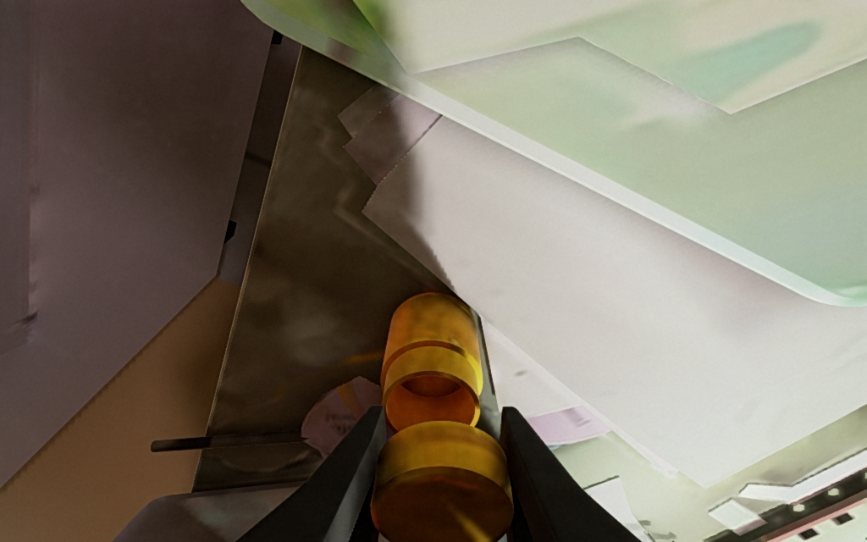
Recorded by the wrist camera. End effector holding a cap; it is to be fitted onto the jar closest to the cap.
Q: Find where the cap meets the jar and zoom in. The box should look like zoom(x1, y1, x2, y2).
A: zoom(290, 300, 530, 540)
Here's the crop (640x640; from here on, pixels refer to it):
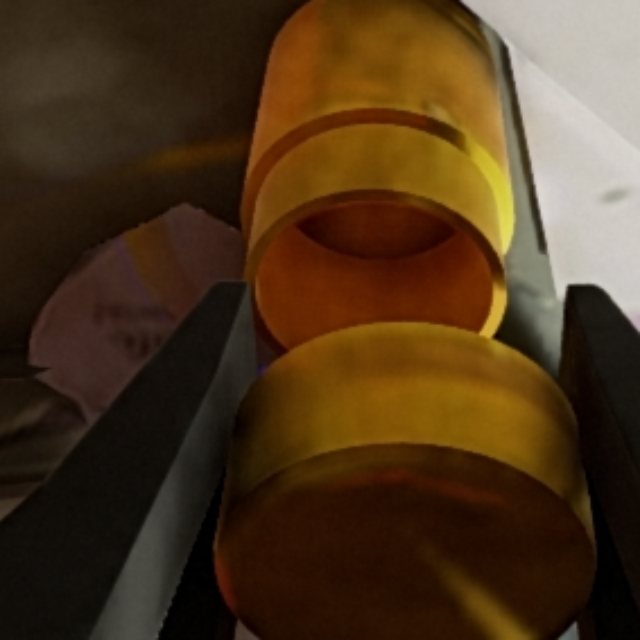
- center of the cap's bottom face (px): x=405, y=449
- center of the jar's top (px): x=374, y=293
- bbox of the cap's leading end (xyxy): [232, 321, 579, 561]
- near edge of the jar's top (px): x=375, y=187
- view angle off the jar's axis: 44 degrees
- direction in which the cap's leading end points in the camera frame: [0.03, -0.45, 0.89]
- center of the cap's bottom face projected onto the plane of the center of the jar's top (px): x=405, y=313
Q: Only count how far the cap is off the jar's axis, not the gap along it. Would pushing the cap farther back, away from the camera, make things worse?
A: Yes
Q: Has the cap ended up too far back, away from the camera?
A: Yes
